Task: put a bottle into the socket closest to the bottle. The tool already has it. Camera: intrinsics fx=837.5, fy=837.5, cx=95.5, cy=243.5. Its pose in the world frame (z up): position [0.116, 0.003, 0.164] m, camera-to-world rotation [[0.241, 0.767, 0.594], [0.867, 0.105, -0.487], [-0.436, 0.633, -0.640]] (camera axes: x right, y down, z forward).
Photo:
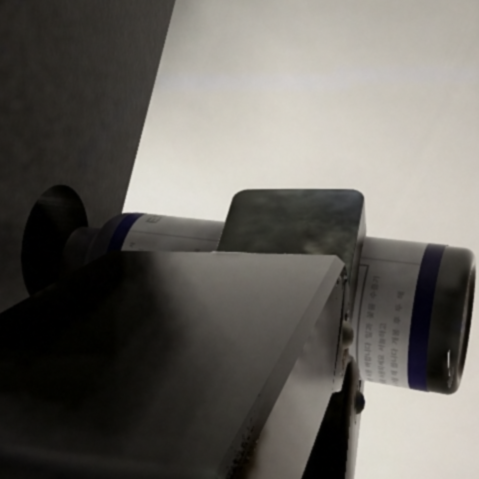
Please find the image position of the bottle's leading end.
[80, 267]
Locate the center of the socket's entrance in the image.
[57, 247]
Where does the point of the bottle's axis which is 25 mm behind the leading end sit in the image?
[199, 284]
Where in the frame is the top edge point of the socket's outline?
[65, 185]
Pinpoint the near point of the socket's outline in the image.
[22, 242]
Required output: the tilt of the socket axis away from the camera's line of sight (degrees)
58
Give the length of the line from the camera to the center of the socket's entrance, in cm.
16.5 cm
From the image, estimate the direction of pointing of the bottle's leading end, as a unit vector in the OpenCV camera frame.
[-0.88, -0.11, 0.47]
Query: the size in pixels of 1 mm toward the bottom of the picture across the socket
5.1
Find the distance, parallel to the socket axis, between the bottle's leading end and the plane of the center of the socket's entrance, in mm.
4.8 mm
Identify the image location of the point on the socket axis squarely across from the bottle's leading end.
[78, 249]
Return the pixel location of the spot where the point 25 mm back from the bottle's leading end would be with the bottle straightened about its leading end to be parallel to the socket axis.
[198, 283]
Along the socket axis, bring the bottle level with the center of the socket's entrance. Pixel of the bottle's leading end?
[59, 264]
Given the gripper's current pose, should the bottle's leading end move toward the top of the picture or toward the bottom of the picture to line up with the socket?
up
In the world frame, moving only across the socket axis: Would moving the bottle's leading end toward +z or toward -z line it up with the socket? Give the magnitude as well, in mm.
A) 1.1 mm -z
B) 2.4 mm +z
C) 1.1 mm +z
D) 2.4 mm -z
A
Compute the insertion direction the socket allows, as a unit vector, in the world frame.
[0.00, -1.00, 0.00]
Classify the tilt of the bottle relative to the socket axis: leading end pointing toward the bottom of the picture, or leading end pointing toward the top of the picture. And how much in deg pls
0°
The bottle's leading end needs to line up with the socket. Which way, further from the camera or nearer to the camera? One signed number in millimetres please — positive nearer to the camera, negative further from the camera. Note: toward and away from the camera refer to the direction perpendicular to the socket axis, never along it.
1.6
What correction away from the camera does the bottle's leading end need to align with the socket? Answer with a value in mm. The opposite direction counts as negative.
-1.6
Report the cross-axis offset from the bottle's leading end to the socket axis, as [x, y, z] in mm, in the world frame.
[-3.5, 0.0, -1.1]
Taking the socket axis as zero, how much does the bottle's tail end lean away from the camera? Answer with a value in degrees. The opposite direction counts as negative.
1
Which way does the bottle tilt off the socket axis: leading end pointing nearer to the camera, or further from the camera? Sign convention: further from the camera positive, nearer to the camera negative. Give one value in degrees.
-1
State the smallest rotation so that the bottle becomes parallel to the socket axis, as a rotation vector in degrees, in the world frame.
[1, 0, 1]
